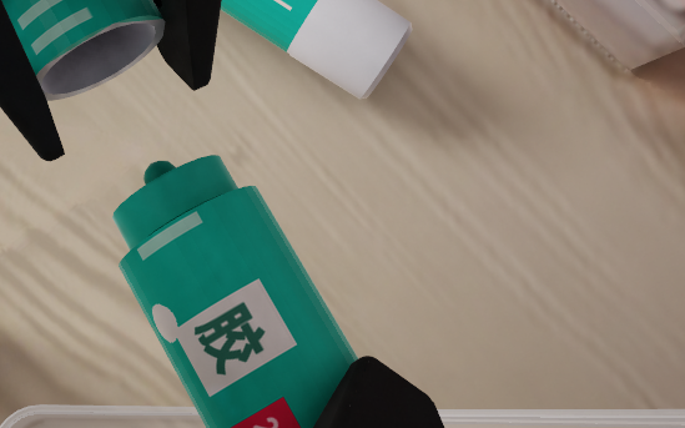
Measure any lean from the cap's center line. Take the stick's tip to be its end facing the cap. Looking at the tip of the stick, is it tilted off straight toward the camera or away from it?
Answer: Away

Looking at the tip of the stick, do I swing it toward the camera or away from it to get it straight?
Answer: Toward

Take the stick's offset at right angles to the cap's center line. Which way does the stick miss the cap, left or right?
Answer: left

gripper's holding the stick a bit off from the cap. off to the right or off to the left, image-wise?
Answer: to the left
